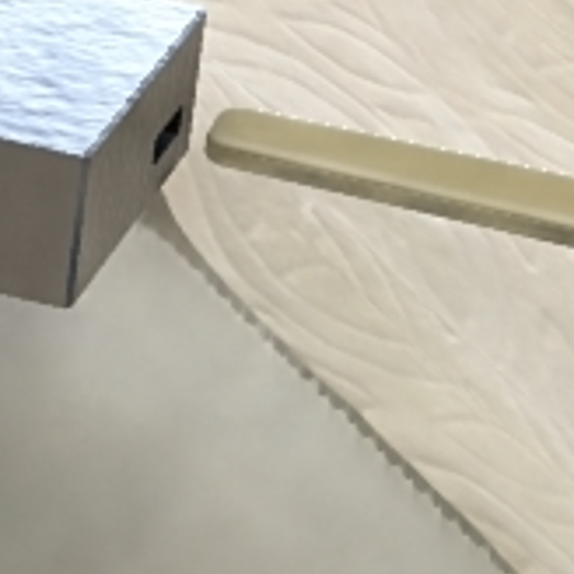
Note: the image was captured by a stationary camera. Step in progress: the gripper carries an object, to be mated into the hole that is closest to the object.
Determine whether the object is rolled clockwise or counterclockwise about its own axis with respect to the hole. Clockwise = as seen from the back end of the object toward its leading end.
counterclockwise
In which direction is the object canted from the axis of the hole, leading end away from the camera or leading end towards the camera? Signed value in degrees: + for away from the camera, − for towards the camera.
0
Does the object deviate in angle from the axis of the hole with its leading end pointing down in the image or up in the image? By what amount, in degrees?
0 deg
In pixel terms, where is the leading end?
x=211, y=131
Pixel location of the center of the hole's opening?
x=167, y=135
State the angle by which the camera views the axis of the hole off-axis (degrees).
78 deg
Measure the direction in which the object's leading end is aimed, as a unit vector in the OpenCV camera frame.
[-0.96, -0.21, 0.17]
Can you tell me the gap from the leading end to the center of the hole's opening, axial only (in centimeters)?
0.36 cm
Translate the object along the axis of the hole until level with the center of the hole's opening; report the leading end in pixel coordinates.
x=176, y=123
